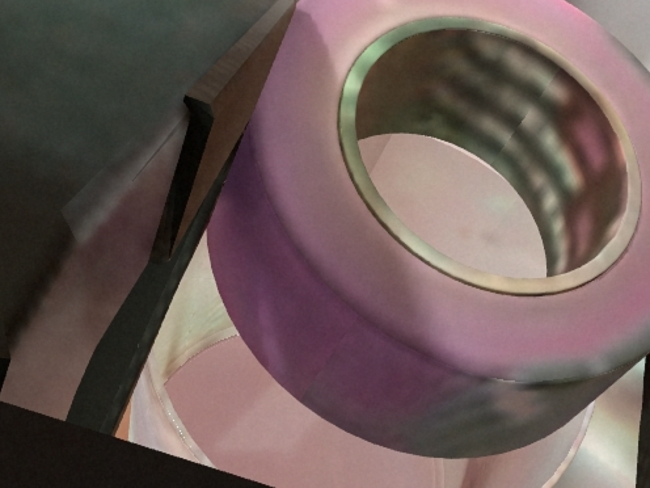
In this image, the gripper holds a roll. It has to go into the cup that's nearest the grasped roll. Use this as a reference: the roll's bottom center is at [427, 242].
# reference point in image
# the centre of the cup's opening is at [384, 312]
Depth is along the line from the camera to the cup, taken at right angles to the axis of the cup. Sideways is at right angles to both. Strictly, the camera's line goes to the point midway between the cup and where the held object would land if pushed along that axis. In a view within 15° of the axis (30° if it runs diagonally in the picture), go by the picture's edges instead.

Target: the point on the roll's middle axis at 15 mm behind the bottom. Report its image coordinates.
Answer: [487, 159]

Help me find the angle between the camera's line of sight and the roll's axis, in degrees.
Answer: 36.2°

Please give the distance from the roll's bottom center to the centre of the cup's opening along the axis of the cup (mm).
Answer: 26.5 mm

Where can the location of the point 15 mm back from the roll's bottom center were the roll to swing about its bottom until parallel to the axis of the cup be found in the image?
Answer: [478, 158]

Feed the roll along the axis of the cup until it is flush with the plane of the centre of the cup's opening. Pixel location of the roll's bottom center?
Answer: [358, 356]

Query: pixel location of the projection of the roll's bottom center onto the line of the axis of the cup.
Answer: [455, 195]

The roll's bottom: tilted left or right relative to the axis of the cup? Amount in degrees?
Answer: Left, 2.6°

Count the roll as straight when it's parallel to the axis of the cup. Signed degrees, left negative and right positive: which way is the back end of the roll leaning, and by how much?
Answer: +2.6°

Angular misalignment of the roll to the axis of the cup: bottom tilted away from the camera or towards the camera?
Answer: Towards

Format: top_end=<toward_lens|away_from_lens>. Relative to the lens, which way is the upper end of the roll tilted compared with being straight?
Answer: top_end=away_from_lens

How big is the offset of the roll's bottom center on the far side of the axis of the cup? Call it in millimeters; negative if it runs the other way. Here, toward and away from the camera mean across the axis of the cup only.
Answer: -6.6

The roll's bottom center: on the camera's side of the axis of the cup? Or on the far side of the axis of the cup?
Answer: Camera's side

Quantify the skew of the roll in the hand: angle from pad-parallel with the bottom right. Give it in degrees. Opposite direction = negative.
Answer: 0.0
